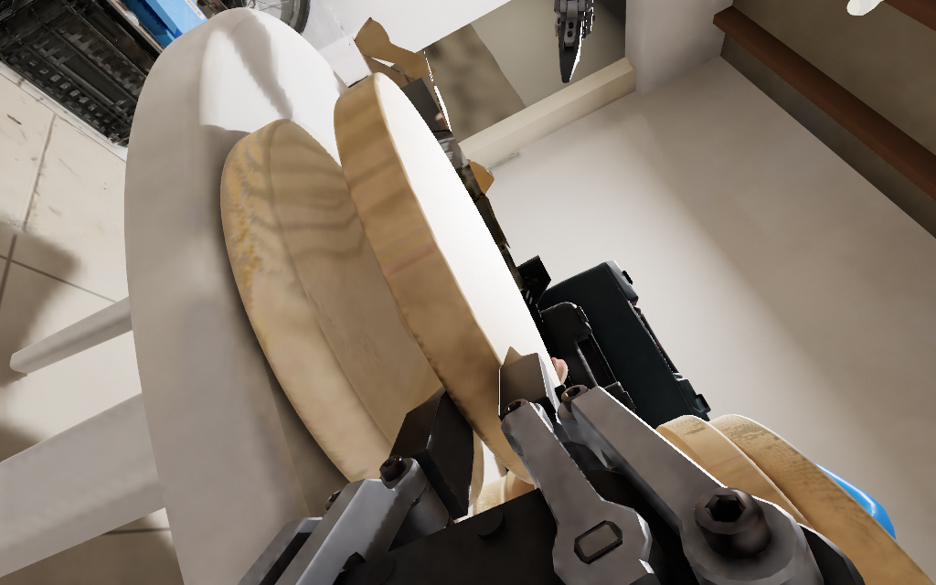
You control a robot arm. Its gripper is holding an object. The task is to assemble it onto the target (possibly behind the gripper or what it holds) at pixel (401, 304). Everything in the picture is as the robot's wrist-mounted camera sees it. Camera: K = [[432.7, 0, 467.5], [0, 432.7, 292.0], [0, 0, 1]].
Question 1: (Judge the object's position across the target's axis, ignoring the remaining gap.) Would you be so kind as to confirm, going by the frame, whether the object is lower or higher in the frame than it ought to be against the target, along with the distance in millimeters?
Lower, 3 mm

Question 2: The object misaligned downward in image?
Yes

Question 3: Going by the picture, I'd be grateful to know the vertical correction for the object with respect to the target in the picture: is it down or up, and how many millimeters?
Up, 3 mm

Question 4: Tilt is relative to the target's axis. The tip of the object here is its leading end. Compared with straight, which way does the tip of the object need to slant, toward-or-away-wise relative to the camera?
Toward the camera

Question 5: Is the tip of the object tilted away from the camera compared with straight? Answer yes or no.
yes
